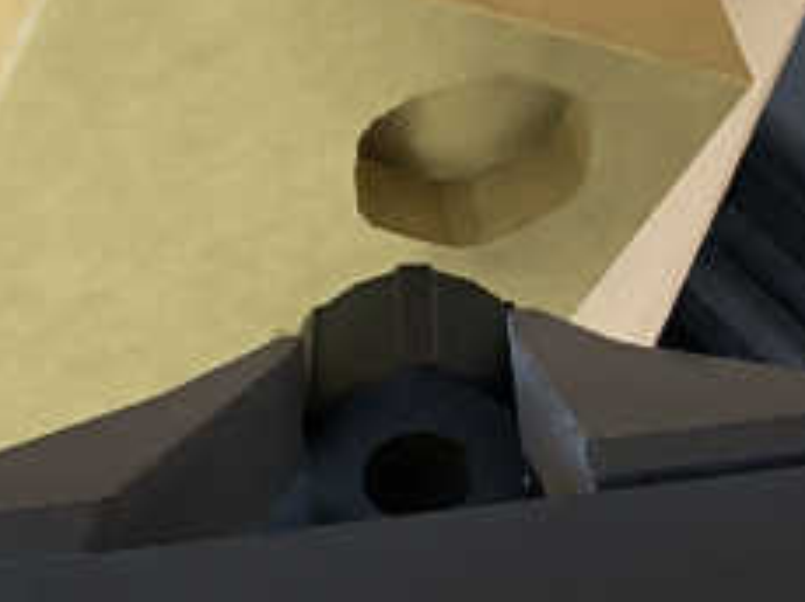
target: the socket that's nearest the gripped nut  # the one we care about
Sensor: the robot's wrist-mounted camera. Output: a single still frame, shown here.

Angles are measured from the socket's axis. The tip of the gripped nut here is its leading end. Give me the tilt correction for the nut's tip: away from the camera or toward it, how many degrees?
Toward the camera, 16°

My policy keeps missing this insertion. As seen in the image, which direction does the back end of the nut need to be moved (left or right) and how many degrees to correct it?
Right, 5 degrees

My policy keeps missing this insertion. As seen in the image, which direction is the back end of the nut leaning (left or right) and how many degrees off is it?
Left, 5 degrees

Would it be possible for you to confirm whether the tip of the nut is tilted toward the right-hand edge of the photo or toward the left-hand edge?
It is tilted toward the right-hand edge.

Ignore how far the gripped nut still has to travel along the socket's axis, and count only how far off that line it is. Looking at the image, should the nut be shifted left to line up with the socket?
No

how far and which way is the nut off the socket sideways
9.5 mm left
